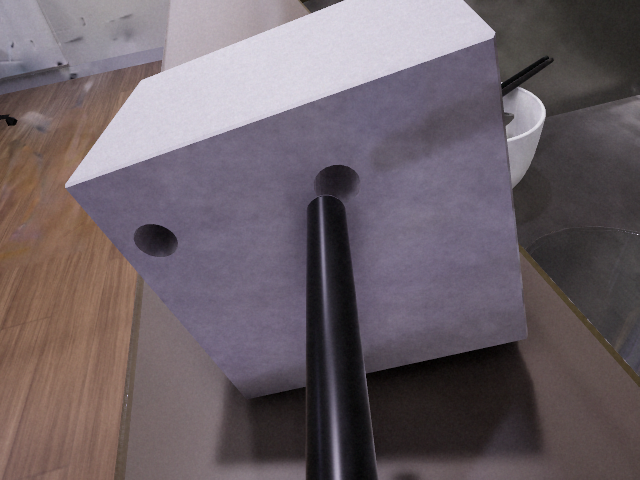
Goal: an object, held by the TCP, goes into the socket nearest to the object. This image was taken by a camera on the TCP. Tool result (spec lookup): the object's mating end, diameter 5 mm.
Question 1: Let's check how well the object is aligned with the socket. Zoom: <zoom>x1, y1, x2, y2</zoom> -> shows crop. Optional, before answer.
<zoom>200, 70, 520, 390</zoom>
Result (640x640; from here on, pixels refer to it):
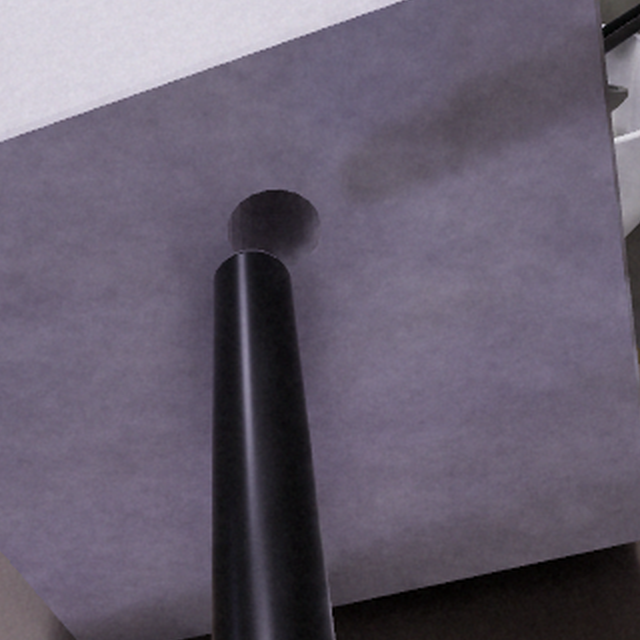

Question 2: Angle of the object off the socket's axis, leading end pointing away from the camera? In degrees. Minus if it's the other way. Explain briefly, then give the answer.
Leading end at x=251, y=273
20 mm back along its center line: x=268, y=564
If it were straight, that would be at x=263, y=552
The difference has a component of 12.8 px further from the camera
At about 14.4 px/mm, that's 12.8 / 14.4 = 0.9 mm
Its rear end leans asin(0.9 / 20) = 3° that way, so its leading end points nearer to the camera
Final answer: -3

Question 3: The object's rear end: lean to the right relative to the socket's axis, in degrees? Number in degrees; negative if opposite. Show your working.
Leading end at x=251, y=273
20 mm back along its center line: x=268, y=564
If it were straight, that would be at x=263, y=552
The difference has a component of 4.6 px to the right
At about 23.51 px/mm, that's 4.6 / 23.51 = 0.2 mm
Its rear end leans asin(0.2 / 20) = 1° that way, so its leading end points to the left
Final answer: +1
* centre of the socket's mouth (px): x=274, y=230
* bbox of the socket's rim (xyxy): [227, 189, 321, 268]
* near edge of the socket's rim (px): x=272, y=189
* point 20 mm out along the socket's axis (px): x=293, y=472
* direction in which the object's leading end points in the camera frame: [-0.03, -0.68, 0.74]
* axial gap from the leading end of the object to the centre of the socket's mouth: 4.4 mm
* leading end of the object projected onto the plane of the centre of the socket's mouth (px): x=249, y=231
